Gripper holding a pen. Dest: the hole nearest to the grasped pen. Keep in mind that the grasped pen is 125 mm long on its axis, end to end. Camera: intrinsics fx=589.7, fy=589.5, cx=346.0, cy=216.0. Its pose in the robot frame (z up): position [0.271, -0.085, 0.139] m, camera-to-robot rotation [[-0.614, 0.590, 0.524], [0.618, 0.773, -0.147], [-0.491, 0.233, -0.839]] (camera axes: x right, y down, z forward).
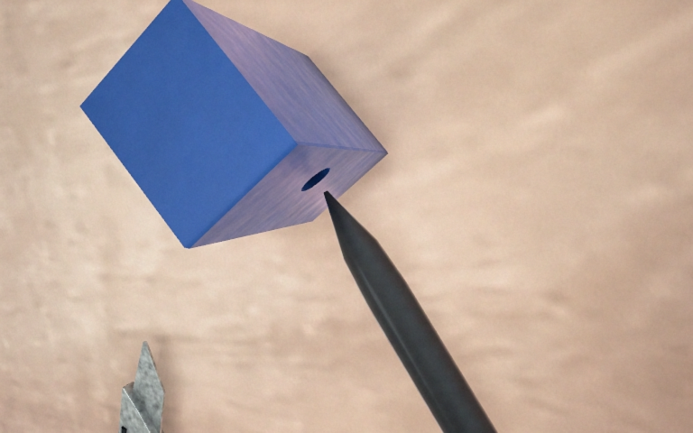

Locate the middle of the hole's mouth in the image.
(315, 179)

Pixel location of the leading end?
(325, 191)

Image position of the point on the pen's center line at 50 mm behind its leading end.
(456, 409)

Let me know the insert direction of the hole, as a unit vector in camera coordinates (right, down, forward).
[-0.62, -0.77, 0.15]

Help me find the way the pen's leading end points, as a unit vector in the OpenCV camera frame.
[-0.51, -0.85, 0.16]

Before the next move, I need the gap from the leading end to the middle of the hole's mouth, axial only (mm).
3 mm

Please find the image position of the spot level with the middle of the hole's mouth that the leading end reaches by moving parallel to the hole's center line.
(316, 181)

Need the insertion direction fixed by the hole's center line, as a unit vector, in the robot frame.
[0.00, -1.00, 0.00]

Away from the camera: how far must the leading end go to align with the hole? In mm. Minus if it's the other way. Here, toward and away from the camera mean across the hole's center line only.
-2

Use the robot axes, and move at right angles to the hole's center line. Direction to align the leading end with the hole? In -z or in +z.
+z

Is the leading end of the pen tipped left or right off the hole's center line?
Right

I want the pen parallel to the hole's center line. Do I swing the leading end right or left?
Left

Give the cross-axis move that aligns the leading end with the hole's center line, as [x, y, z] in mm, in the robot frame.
[-0.9, 0.0, 1.4]
